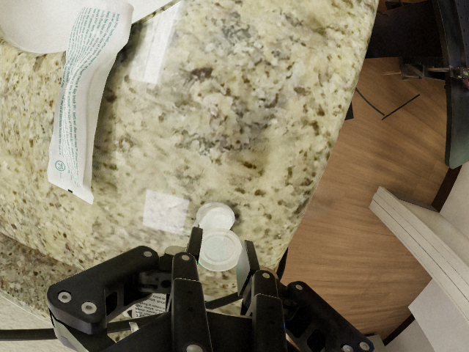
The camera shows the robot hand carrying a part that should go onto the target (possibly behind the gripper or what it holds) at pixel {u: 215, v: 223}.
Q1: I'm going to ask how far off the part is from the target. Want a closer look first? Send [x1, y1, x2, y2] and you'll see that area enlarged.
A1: [170, 190, 270, 290]
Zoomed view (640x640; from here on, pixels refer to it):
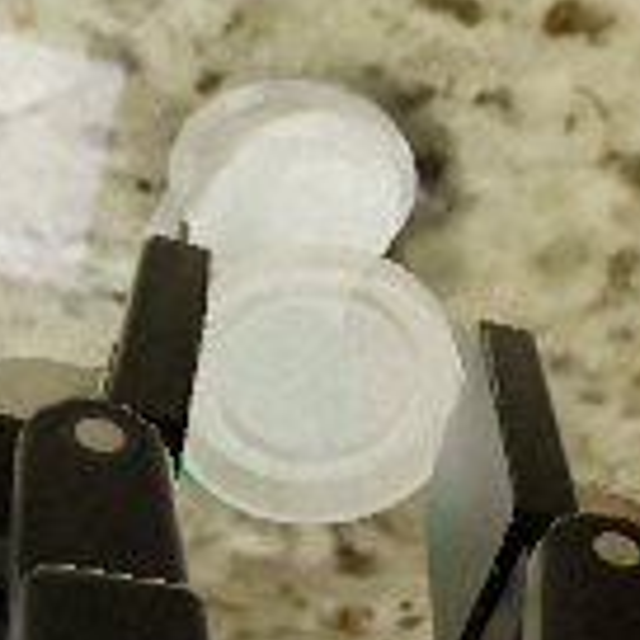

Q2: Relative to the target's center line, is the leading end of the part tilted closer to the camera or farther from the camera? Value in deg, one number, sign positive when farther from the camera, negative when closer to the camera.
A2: +10

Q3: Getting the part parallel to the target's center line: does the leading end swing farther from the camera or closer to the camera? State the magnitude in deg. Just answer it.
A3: 10° closer

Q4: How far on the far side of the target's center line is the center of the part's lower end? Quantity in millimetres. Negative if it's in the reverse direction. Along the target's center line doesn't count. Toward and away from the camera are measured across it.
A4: -1

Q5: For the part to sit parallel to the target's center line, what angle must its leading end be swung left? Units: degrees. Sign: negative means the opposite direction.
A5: 0

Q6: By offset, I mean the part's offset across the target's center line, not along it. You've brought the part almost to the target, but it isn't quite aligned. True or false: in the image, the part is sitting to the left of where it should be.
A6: False

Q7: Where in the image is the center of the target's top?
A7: [291, 214]

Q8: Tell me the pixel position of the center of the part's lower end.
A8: [313, 368]

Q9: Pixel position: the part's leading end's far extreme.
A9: [311, 484]

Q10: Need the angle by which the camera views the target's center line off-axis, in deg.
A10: 35

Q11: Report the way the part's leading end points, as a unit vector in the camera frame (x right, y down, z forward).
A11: [-0.07, -0.23, 0.97]

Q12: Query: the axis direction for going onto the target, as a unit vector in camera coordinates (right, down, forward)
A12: [-0.05, -0.39, 0.92]

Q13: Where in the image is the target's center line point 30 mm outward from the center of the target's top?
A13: [287, 368]

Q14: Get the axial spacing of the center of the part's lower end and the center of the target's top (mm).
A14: 31

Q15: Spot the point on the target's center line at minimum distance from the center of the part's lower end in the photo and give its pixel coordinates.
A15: [287, 375]

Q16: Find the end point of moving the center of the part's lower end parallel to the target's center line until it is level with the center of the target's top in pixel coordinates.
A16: [314, 208]
